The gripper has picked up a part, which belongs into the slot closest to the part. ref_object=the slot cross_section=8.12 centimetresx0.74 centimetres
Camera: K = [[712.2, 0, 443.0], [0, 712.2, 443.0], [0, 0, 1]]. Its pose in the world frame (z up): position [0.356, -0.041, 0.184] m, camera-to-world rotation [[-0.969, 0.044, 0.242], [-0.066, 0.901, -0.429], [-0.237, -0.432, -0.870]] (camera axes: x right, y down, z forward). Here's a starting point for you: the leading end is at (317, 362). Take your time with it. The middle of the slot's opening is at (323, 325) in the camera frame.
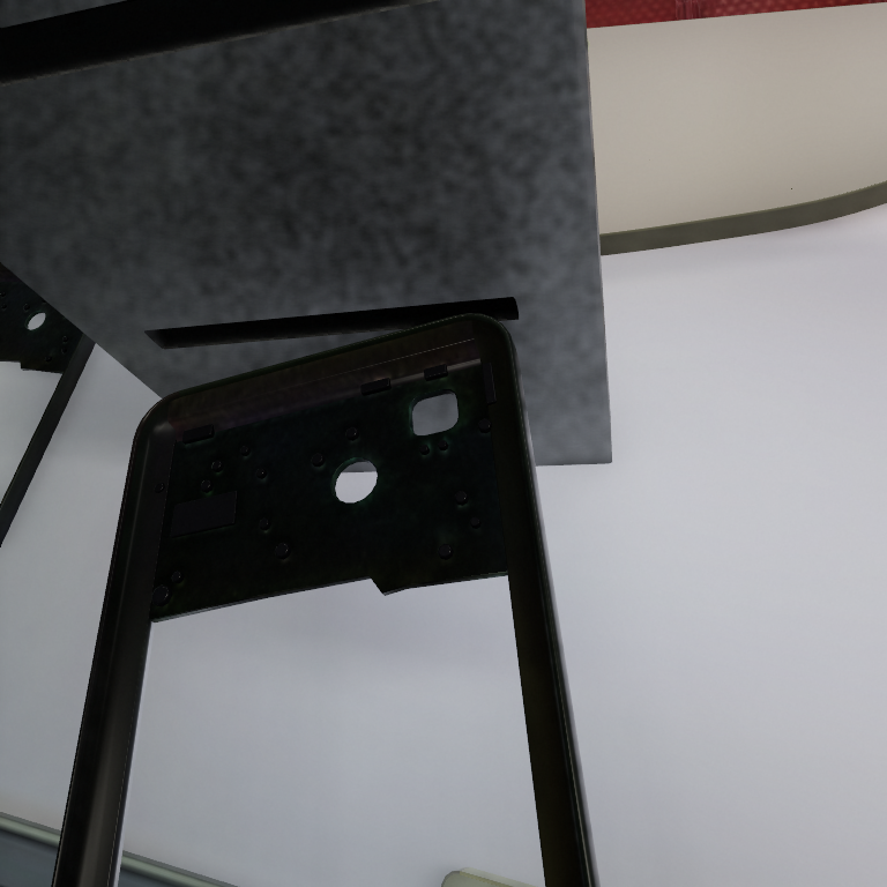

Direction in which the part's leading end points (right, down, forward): [-0.07, -0.85, 0.52]
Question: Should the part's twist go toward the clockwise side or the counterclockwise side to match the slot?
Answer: clockwise
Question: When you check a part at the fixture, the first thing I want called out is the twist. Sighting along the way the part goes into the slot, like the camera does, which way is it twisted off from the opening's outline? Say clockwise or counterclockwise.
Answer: counterclockwise
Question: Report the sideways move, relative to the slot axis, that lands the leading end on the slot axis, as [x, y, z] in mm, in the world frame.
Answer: [0.1, 0.0, 0.0]
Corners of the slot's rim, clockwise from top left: (142, 330), (514, 296), (520, 319), (162, 349)
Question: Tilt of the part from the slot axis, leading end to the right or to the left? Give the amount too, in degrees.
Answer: Left, 6 degrees
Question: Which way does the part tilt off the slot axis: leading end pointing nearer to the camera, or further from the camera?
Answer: Further
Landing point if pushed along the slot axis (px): (323, 325)
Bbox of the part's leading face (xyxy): [157, 306, 489, 410]
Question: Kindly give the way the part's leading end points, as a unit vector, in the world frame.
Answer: [0.15, -0.99, -0.06]
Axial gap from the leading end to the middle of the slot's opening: 9.0 mm
